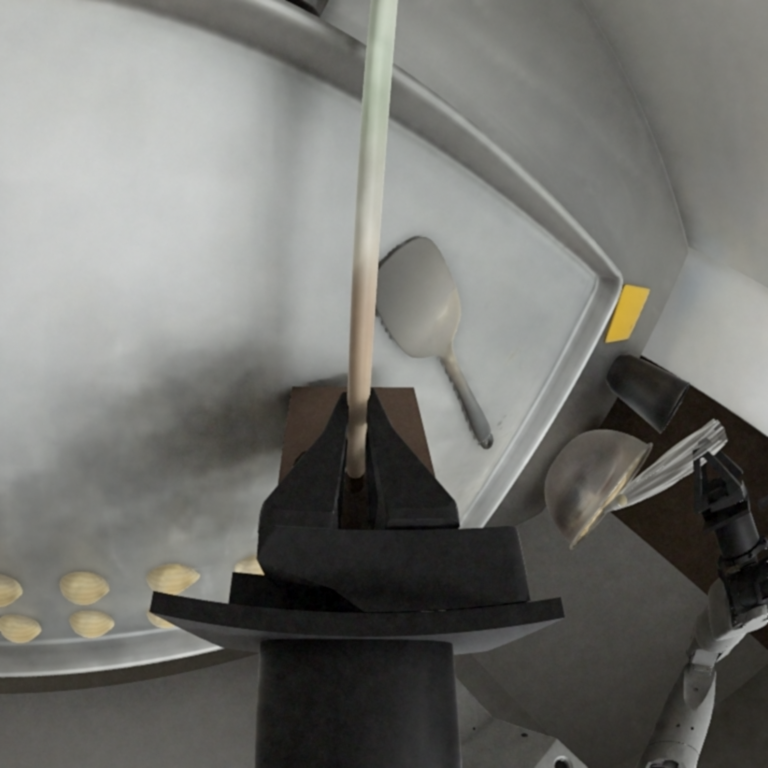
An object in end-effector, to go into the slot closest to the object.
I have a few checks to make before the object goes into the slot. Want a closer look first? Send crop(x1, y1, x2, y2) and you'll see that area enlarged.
crop(180, 270, 450, 540)
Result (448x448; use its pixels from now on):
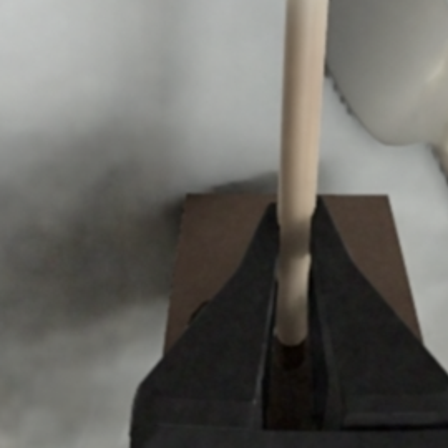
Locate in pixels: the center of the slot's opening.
(292, 333)
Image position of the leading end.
(291, 329)
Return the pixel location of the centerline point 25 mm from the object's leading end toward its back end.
(294, 254)
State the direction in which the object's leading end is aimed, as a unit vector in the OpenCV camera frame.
[-0.07, 0.88, 0.47]
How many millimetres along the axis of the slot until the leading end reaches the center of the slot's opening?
1.3 mm
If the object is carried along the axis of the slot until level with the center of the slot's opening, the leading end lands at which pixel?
(291, 333)
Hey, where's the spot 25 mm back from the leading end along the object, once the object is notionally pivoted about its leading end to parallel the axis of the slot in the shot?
(294, 262)
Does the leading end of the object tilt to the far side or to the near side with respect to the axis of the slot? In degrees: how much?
8 degrees to the near side
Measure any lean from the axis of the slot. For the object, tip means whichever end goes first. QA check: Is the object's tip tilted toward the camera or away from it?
The tip is tilted 8° toward the camera.
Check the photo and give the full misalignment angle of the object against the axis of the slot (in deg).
8
